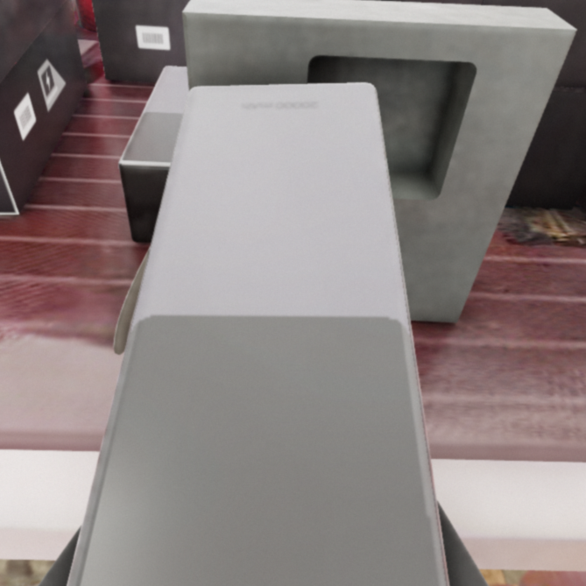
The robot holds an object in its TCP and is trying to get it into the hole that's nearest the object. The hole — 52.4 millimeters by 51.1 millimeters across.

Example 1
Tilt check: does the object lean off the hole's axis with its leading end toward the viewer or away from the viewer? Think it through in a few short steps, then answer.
If it were straight, the object would be seen about 29° from end-on
It's seen about 41° from end-on
Its back end leans 41 - 29 = 12° away from the viewer, so its leading end points toward the viewer
Answer: toward

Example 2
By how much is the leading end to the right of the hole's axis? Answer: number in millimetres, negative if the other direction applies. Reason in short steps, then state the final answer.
Leading end at (284, 151), hole at (380, 134)
Gap along the axis ≈ 19.5 mm
Pushed straight in, it lands at (285, 123)
Its miss has a component of 92.5 px to the left
Scale that way ≈ 2.96 px/mm
Offset = 92.5 / 2.96 = 31.2 mm
Answer: -31.2

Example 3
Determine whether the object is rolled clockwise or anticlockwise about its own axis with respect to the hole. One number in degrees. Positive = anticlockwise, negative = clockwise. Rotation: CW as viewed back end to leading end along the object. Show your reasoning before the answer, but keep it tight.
Across its leading end, its midline runs from (204, 152) to (366, 150)
Matched to the hole, that would run from (203, 148) to (365, 155)
So it's rolled about 4° anticlockwise
Answer: 4

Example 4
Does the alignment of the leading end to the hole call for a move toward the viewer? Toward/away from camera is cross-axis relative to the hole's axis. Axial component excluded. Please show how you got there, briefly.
Leading end at (284, 151), hole at (380, 134)
Gap along the axis ≈ 19.5 mm
Pushed straight in, it lands at (285, 123)
Its miss has a component of 23.9 px toward the viewer
Scale that way ≈ 2.71 px/mm
Offset = 23.9 / 2.71 = 8.8 mm
Answer: no

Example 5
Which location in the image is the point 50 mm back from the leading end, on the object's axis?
(278, 285)

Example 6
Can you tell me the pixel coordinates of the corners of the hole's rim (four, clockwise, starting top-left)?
(309, 54), (479, 62), (438, 200), (298, 193)

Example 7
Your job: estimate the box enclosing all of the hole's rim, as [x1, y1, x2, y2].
[298, 54, 479, 200]

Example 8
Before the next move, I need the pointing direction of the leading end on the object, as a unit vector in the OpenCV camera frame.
[0.04, -0.80, 0.60]

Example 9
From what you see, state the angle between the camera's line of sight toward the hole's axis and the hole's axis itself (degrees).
28 degrees
